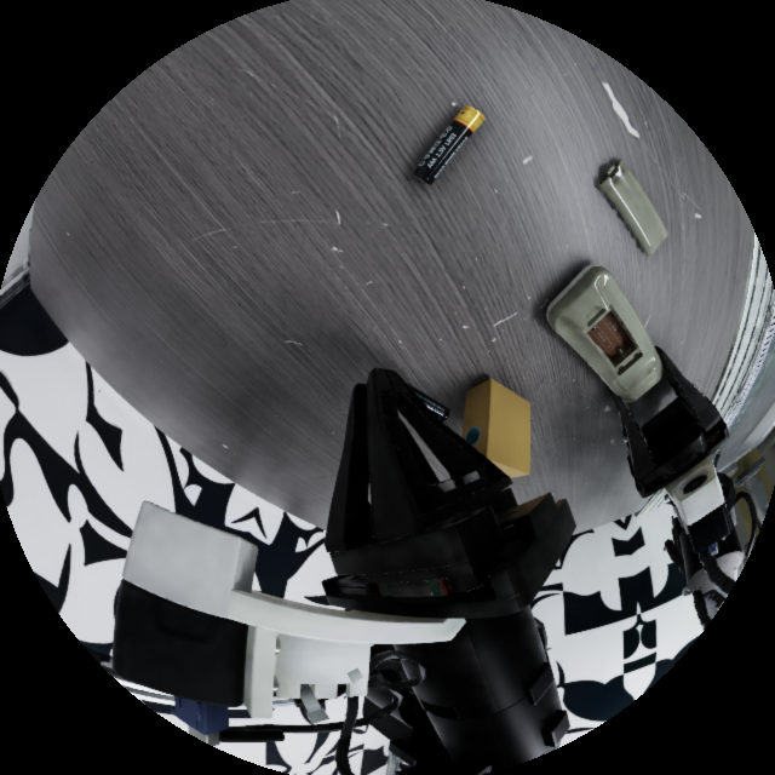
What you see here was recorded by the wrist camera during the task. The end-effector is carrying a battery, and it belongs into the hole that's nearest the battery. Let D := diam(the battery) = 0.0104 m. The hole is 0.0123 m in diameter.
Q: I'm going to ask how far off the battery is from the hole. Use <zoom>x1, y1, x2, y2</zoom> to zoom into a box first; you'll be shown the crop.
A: <zoom>420, 370, 550, 500</zoom>
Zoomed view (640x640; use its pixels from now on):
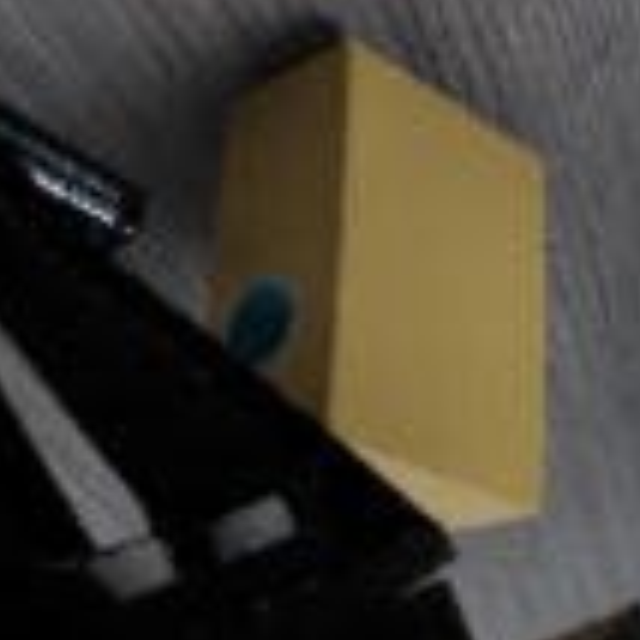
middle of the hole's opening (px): [258, 325]
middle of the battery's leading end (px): [120, 219]
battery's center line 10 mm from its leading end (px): [60, 185]
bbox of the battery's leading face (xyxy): [90, 180, 151, 258]
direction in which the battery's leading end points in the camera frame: [0.80, 0.45, 0.40]
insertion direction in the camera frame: [0.86, 0.40, 0.31]
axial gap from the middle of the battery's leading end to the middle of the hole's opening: 26.7 mm
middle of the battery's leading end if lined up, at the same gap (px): [100, 255]
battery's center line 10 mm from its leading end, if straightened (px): [54, 188]
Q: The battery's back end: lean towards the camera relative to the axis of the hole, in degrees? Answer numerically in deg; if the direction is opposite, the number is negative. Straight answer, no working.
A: 6
